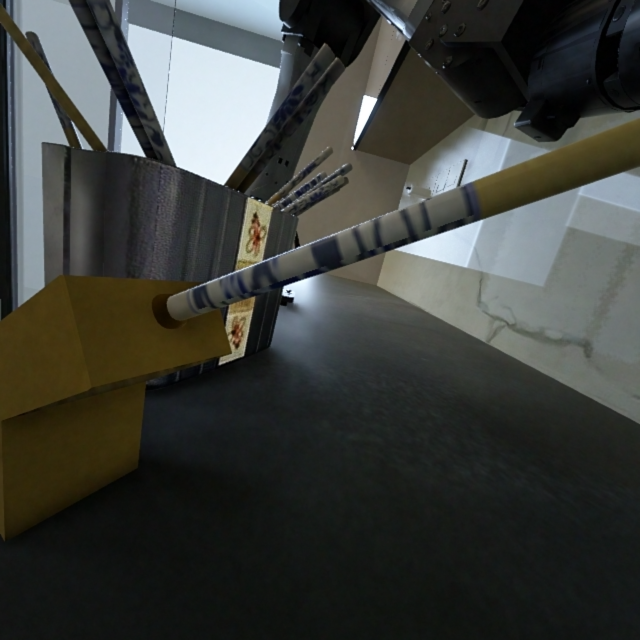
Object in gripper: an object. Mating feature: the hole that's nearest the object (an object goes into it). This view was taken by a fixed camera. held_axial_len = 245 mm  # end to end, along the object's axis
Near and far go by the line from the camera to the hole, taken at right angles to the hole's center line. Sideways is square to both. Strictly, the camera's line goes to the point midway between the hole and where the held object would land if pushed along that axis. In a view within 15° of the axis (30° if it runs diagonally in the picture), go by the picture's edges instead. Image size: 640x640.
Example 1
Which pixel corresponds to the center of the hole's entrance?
(170, 311)

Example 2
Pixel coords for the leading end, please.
(176, 308)

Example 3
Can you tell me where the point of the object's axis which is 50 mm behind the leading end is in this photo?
(362, 242)

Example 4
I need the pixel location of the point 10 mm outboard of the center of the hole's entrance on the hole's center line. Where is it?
(195, 299)

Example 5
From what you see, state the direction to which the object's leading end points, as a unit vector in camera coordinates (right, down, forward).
[-0.91, 0.25, 0.34]

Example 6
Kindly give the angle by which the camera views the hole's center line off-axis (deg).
39 deg

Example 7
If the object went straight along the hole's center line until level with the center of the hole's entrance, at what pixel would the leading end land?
(170, 311)

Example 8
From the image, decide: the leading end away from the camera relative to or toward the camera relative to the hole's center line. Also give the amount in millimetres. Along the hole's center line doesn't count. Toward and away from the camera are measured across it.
toward, 0.3 mm

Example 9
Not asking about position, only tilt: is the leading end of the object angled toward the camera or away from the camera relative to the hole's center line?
toward

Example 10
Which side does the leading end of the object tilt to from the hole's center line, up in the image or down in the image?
up
